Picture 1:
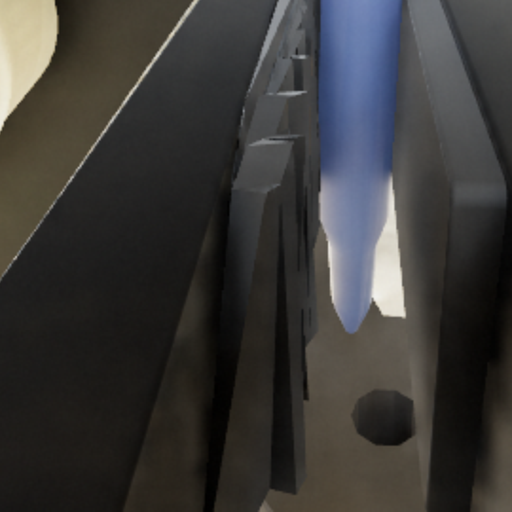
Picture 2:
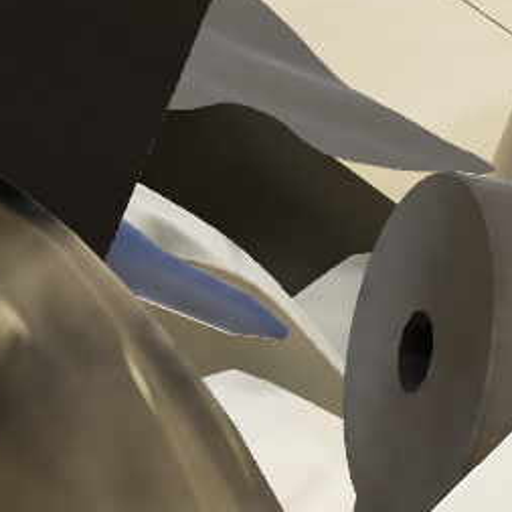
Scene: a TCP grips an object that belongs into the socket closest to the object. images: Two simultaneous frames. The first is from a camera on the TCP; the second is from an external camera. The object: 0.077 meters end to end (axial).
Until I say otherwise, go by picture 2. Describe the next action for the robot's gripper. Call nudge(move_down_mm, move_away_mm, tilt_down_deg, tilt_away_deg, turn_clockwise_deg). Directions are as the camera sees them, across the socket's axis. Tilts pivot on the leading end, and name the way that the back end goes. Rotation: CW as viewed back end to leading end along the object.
nudge(-0.4, 6.6, 13, 7, 0)
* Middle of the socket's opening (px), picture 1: (385, 416)
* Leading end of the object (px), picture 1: (351, 327)
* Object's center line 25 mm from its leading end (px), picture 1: (353, 219)
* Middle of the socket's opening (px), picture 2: (415, 351)
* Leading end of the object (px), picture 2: (284, 333)
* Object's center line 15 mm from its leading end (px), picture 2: (189, 291)
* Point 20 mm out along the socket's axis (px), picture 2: (278, 329)
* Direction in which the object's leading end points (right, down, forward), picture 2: [0.80, 0.38, 0.46]
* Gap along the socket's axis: 21.6 mm
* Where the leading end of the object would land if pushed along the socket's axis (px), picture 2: (434, 357)
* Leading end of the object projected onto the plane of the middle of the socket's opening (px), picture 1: (350, 430)
